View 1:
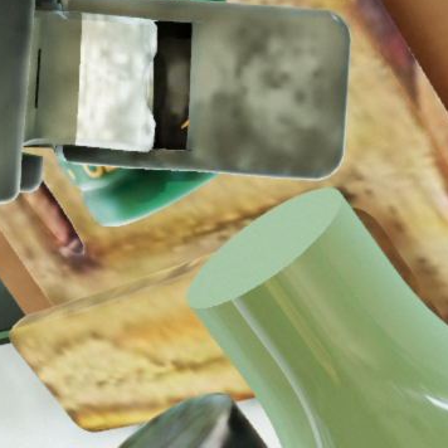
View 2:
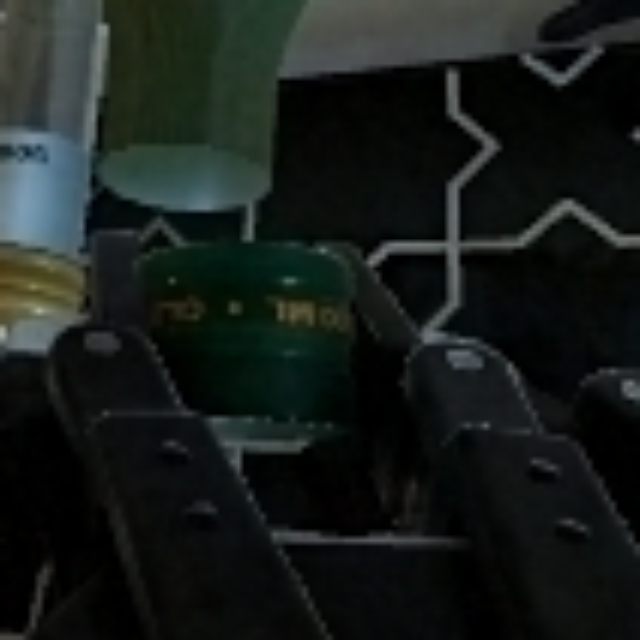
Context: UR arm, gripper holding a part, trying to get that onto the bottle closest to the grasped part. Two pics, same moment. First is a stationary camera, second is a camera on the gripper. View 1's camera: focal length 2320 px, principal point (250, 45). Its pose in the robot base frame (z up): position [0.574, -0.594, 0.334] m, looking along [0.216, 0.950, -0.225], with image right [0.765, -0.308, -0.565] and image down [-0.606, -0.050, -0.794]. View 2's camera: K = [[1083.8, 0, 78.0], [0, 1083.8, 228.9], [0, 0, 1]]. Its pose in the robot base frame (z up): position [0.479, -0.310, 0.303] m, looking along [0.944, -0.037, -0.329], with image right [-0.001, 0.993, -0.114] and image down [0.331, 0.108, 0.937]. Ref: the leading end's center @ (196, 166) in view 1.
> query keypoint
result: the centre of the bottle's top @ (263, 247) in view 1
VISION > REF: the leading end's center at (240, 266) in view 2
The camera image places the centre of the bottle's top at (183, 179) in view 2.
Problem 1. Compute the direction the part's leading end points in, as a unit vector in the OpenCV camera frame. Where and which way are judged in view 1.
[0.53, 0.84, 0.14]

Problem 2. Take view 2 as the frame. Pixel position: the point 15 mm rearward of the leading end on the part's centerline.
(240, 371)

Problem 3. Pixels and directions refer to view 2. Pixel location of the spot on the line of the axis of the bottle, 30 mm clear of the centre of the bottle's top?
(165, 381)

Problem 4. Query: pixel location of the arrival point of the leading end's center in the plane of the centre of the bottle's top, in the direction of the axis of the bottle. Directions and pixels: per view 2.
(245, 188)

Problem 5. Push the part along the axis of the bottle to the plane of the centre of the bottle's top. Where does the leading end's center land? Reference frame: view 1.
(246, 235)

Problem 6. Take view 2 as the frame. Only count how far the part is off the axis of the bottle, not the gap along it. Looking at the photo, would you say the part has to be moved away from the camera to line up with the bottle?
No

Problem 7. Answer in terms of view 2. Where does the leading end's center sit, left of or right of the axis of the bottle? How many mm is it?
9.1 mm right

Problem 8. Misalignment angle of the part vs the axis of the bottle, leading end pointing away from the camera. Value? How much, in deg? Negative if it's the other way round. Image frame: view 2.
-4

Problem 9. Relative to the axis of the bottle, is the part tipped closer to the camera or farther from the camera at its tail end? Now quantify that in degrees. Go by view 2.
4 degrees farther

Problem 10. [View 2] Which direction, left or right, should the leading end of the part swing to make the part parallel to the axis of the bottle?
right

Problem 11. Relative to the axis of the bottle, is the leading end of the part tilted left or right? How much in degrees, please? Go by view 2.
4 degrees left

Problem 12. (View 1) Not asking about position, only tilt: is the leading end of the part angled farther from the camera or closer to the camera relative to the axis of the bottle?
closer

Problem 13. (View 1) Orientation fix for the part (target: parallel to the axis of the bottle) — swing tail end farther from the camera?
no
